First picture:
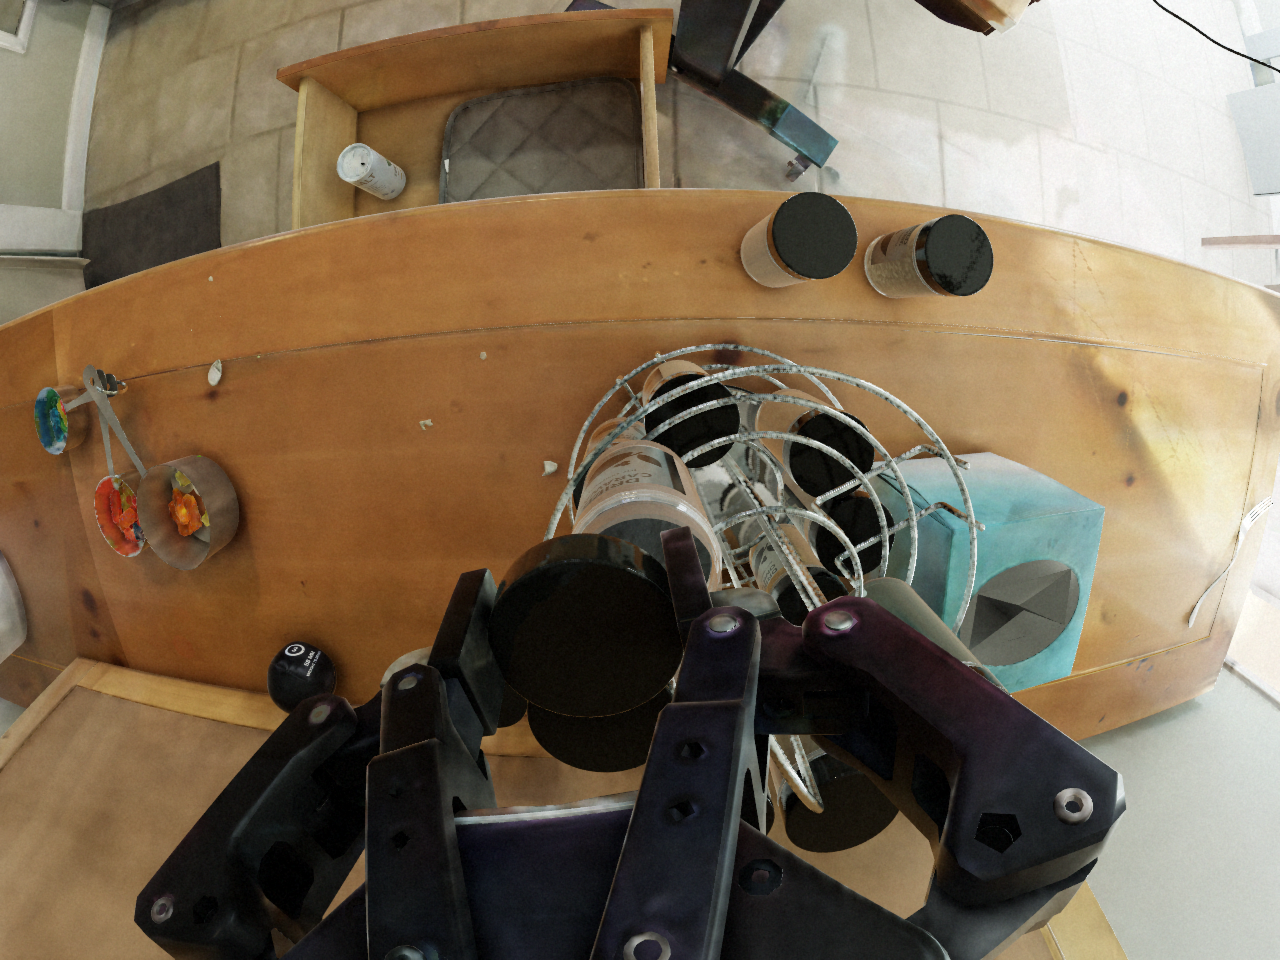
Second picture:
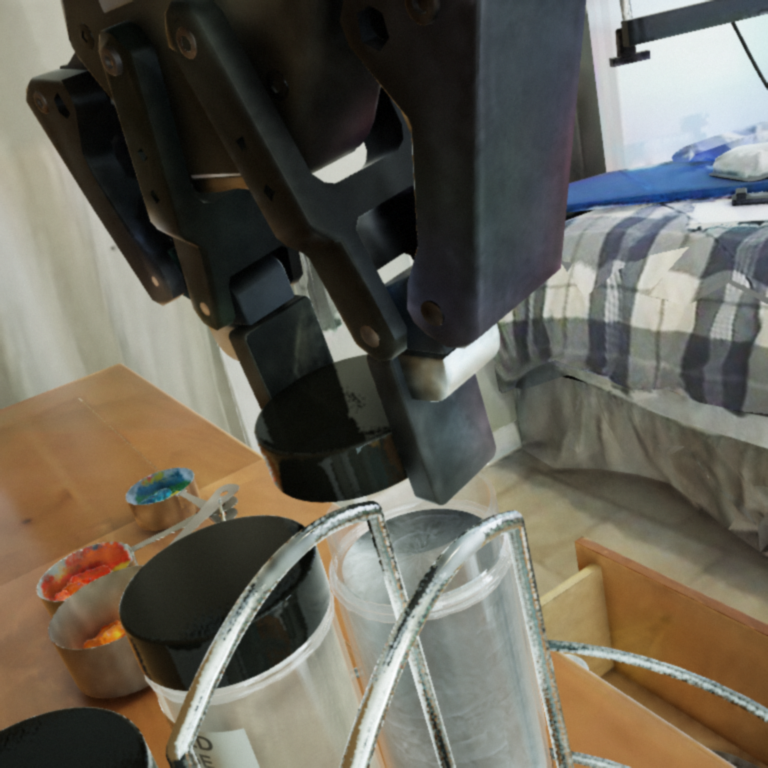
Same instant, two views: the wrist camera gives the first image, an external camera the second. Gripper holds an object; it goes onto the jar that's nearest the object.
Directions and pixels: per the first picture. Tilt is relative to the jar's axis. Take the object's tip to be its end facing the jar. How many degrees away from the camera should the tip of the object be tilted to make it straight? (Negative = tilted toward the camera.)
5°
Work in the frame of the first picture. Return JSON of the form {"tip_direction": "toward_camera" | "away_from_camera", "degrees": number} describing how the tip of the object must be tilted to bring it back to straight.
{"tip_direction": "away_from_camera", "degrees": 5}
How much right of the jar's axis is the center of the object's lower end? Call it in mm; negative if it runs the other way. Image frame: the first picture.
-13.9
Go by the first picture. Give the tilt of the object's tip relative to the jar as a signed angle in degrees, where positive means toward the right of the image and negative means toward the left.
-3°
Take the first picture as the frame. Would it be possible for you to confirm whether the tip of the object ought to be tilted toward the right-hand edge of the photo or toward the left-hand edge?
It ought to be tilted toward the right-hand edge.
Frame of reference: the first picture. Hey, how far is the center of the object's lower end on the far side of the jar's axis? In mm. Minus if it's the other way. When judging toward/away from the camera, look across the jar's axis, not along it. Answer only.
+2.1
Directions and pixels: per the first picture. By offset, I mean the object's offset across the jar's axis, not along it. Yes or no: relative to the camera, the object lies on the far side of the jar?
Yes
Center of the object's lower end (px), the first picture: (587, 615)
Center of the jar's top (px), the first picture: (644, 587)
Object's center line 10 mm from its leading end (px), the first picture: (586, 640)
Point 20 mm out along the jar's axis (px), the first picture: (646, 626)
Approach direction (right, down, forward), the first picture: [-0.01, -0.26, 0.96]
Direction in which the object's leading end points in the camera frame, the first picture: [-0.06, -0.36, 0.93]
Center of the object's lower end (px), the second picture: (360, 443)
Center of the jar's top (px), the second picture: (408, 506)
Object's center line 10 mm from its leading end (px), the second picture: (347, 408)
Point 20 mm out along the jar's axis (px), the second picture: (389, 429)
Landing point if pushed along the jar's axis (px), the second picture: (372, 489)
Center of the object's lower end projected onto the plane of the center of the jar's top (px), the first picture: (590, 592)
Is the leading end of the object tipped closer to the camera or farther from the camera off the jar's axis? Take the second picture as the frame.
Farther
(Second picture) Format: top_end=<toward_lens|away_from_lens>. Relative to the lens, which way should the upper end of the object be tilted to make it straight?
top_end=away_from_lens
